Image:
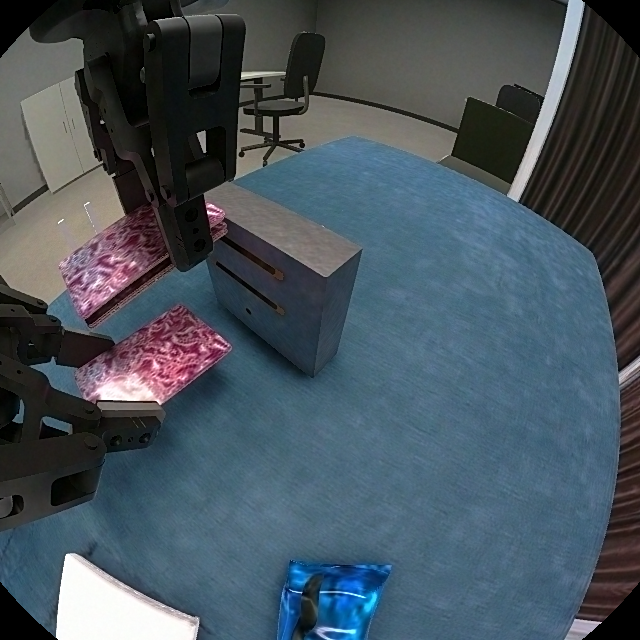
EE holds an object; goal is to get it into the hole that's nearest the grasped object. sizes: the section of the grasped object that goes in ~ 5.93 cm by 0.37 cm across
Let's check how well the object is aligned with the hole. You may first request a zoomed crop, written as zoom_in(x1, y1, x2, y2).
zoom_in(50, 230, 340, 520)
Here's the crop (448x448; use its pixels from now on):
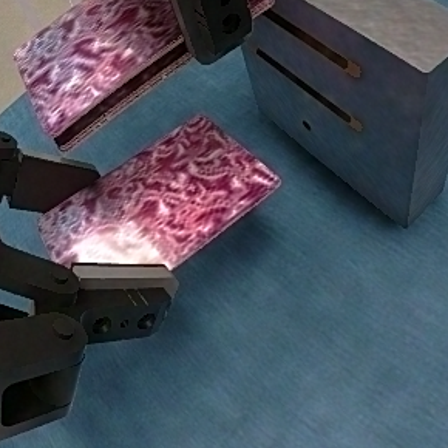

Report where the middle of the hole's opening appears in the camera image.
x=298, y=82

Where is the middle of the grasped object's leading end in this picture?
x=238, y=145

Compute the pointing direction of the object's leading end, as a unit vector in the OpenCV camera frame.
[0.60, -0.49, 0.63]

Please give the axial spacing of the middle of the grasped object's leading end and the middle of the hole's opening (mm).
34.2 mm

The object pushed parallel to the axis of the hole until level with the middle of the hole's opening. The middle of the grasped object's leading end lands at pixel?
x=300, y=97

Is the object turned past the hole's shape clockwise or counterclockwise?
counterclockwise

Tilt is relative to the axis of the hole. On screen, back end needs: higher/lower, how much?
Lower, 5°

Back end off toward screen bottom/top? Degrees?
Toward screen top, 5°

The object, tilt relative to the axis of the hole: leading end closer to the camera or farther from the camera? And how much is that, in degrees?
Farther, 8°

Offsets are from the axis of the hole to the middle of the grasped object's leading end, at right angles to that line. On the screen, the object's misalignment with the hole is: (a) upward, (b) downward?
(b) downward

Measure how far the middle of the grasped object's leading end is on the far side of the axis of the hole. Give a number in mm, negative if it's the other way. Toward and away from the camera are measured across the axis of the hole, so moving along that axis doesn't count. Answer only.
8.2

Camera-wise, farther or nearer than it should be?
Farther
